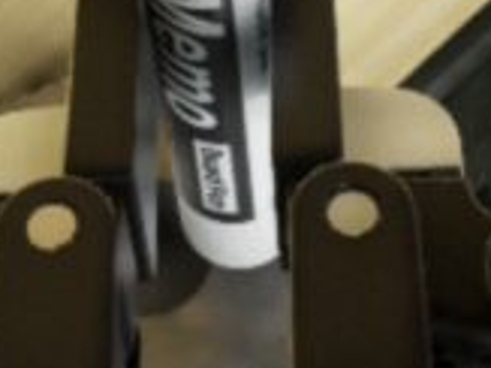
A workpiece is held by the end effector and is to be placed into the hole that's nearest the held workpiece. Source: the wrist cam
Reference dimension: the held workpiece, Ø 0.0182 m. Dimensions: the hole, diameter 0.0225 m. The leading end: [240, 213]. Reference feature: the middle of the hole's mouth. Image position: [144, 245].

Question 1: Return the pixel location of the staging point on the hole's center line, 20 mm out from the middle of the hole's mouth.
[131, 203]
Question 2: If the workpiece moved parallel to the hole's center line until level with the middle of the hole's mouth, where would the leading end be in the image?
[242, 229]
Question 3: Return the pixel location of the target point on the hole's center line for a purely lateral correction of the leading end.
[139, 229]
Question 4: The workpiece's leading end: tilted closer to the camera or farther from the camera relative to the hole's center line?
closer
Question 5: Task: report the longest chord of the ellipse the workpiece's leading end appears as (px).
118 px
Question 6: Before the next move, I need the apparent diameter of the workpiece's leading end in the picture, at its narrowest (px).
110 px
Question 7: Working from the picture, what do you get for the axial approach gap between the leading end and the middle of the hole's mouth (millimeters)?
7.8 mm
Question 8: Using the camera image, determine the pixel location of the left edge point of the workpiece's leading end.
[182, 225]
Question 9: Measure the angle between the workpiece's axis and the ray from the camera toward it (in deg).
24 degrees
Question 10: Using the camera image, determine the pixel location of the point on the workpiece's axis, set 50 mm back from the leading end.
[221, 49]
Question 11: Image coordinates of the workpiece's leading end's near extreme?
[253, 268]
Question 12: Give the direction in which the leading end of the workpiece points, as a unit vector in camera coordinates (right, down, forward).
[0.06, 0.59, 0.80]
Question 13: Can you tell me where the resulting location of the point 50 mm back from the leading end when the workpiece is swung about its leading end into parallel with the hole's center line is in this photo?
[226, 79]
